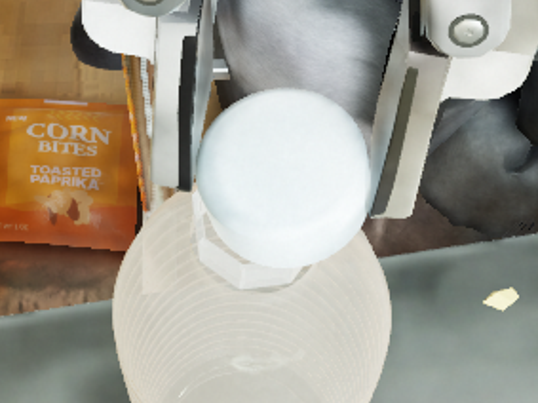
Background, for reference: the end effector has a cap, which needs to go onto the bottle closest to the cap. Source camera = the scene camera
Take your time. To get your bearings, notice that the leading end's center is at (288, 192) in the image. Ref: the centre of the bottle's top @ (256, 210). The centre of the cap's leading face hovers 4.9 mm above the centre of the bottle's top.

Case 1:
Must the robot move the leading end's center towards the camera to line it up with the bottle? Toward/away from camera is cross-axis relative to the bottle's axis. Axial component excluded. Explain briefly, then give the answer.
Leading end at (288, 192), bottle at (256, 210)
Gap along the axis ≈ 4.9 mm
Pushed straight on, it lands at (286, 203)
Its miss has a component of 10.2 px away from the camera
Scale that way ≈ 4.9 px/mm
Offset = 10.2 / 4.9 = 2.1 mm
So: yes
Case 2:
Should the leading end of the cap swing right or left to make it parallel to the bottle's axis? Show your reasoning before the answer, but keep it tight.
Leading end at (288, 192)
10 mm back along its center line: (280, 165)
If it were straight, that would be at (291, 166)
The difference has a component of 11.4 px left
At about 5.78 px/mm, that's 11.4 / 5.78 = 2.0 mm
Its rear end leans asin(2.0 / 10) = 12° that way, so its leading end points right
So: left
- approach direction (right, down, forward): [0.01, 0.52, 0.86]
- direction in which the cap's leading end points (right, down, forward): [0.20, 0.53, 0.82]
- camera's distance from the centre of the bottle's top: 19.6 cm
